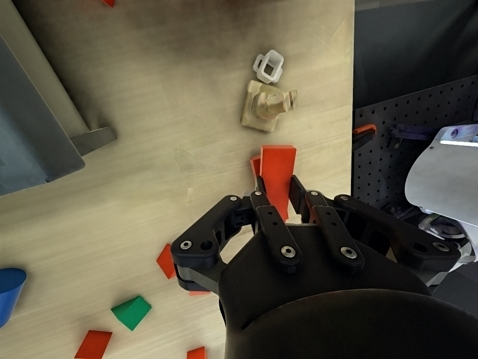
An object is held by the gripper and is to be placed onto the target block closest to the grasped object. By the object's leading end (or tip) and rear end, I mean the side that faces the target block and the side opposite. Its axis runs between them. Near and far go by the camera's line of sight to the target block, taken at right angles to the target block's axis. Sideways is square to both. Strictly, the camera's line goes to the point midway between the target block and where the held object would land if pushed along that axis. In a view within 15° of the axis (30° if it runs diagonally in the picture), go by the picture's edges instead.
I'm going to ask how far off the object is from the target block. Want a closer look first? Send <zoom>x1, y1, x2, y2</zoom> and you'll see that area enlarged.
<zoom>180, 100, 340, 260</zoom>
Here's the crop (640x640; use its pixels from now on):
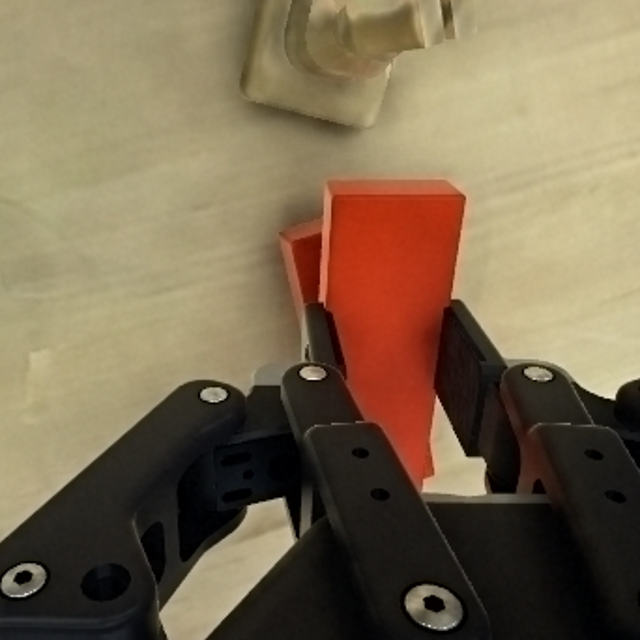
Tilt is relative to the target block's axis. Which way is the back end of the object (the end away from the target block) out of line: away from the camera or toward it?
Toward it
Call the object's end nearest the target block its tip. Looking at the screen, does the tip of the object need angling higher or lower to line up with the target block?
Lower
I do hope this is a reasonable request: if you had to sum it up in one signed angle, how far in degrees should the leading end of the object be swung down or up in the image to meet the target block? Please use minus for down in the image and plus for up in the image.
-12.9°
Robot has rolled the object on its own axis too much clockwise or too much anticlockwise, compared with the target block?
clockwise
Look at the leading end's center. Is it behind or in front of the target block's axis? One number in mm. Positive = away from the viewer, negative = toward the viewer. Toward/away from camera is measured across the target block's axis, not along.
-14
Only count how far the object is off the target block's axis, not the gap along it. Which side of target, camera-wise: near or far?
Near.
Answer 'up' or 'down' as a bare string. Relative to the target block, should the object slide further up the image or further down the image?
down
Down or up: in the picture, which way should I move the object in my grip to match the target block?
down
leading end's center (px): (371, 343)
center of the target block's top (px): (370, 370)
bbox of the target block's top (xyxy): [289, 209, 437, 507]
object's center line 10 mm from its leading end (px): (378, 362)
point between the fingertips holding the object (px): (378, 334)
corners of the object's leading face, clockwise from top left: (324, 178), (448, 178), (408, 475), (308, 475)
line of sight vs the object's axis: 30.3°
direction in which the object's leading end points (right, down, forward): [0.00, -0.44, 0.90]
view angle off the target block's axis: 33.3°
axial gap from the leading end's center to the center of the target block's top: 12 mm
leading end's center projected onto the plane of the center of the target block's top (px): (354, 327)
